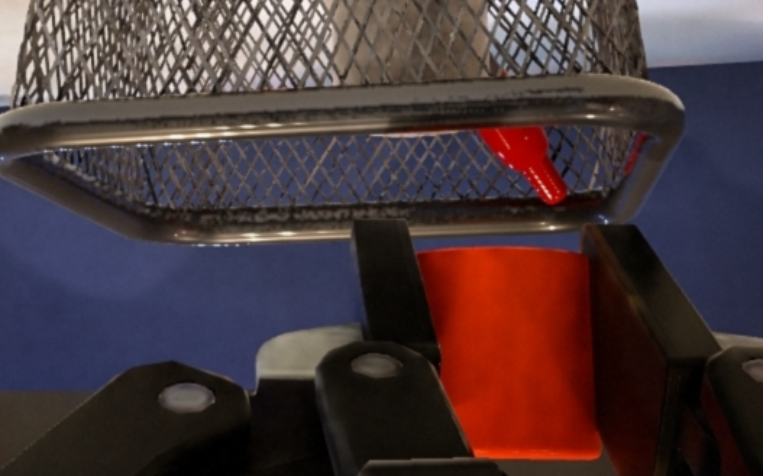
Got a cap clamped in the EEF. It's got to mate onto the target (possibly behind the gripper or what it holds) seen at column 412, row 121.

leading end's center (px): x=487, y=262
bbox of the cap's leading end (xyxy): [384, 246, 592, 276]
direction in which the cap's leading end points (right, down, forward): [0.01, -0.97, 0.24]
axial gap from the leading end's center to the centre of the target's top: 23 mm
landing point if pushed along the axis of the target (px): x=479, y=90
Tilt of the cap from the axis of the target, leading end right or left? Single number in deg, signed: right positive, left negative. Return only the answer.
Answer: 1
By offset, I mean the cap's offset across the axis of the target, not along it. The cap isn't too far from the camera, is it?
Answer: No, it isn't.
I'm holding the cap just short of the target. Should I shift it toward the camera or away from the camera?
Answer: I should shift it away from the camera.
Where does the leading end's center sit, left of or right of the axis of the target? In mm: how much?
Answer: right, 10 mm
